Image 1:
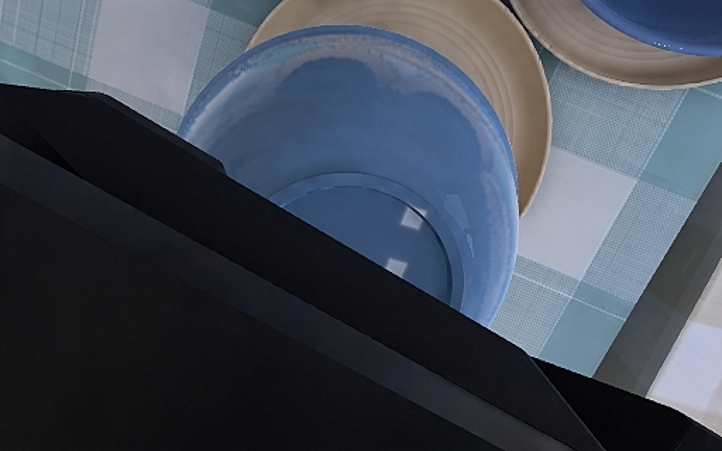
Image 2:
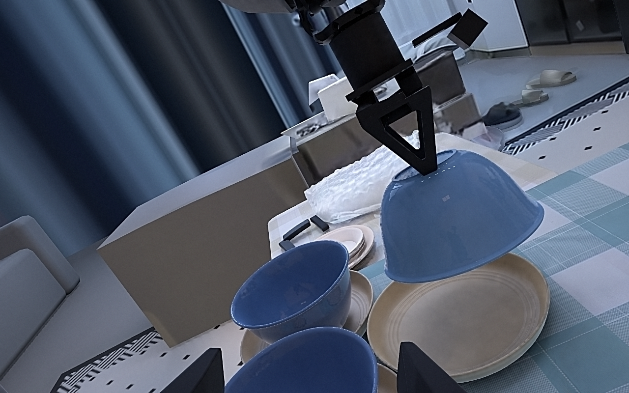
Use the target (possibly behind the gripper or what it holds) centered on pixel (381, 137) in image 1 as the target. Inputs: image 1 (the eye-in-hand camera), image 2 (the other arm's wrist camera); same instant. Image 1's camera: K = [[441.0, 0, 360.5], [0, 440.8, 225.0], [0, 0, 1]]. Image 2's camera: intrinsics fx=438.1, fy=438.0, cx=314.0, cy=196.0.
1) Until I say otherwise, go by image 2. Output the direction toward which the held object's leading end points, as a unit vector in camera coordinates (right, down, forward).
[0.46, 0.88, 0.12]
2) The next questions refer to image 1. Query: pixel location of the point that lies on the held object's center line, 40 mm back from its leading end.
[344, 240]
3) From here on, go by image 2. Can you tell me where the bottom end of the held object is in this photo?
[459, 238]
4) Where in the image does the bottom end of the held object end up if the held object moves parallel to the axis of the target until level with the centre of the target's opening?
[479, 288]
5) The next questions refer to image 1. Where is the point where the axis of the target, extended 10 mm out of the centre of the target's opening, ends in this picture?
[379, 138]
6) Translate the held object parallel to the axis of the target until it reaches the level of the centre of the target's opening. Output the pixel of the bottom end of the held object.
[363, 193]
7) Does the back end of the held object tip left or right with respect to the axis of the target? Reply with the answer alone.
right
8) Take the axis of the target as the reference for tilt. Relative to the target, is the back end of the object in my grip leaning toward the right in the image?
Yes
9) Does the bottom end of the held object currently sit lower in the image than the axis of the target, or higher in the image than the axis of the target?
lower
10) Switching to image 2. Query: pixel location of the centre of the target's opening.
[449, 303]
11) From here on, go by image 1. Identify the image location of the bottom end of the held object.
[344, 214]
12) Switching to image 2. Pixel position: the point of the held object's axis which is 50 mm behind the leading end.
[438, 197]
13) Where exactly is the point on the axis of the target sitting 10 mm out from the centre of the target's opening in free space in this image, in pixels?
[446, 296]
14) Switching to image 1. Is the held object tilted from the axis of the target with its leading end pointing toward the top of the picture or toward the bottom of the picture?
up
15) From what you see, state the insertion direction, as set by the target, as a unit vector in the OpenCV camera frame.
[0.15, -0.23, 0.96]
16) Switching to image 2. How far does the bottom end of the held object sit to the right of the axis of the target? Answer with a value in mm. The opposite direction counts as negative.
36
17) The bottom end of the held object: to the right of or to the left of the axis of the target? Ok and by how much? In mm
right, 36 mm
